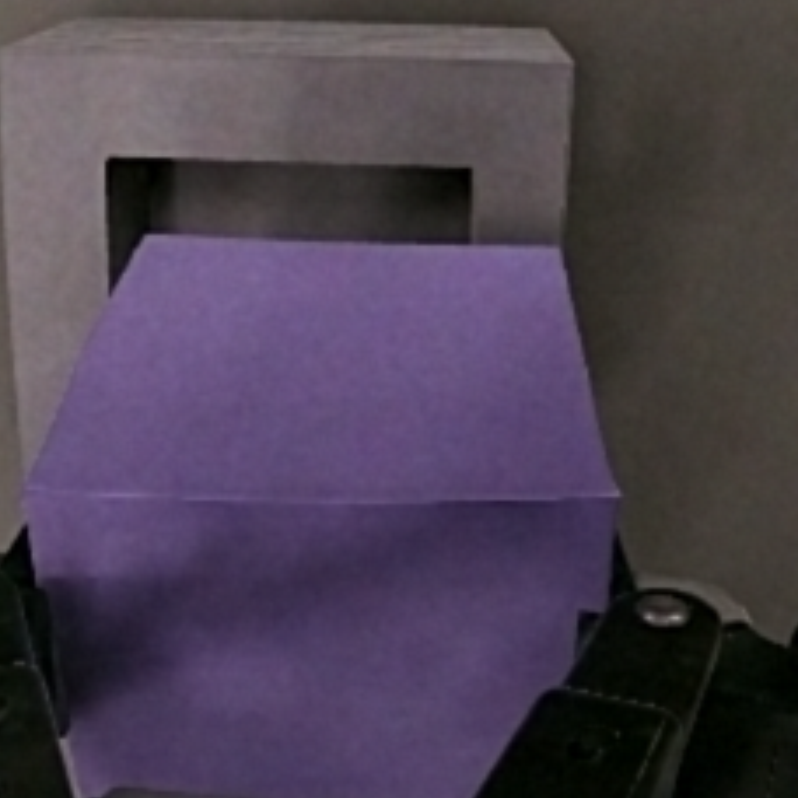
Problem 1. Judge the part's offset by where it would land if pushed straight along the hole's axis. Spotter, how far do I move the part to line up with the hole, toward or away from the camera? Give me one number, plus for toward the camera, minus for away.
+1.5 mm

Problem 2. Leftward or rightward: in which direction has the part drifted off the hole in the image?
Rightward

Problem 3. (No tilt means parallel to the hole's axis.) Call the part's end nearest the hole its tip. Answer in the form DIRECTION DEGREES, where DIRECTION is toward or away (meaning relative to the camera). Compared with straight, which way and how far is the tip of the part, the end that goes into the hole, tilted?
toward 7

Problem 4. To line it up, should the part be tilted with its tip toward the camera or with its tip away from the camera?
Tilt it 7° with its tip away from the camera.

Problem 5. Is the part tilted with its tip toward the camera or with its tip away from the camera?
It's tilted 7° with its tip toward the camera.
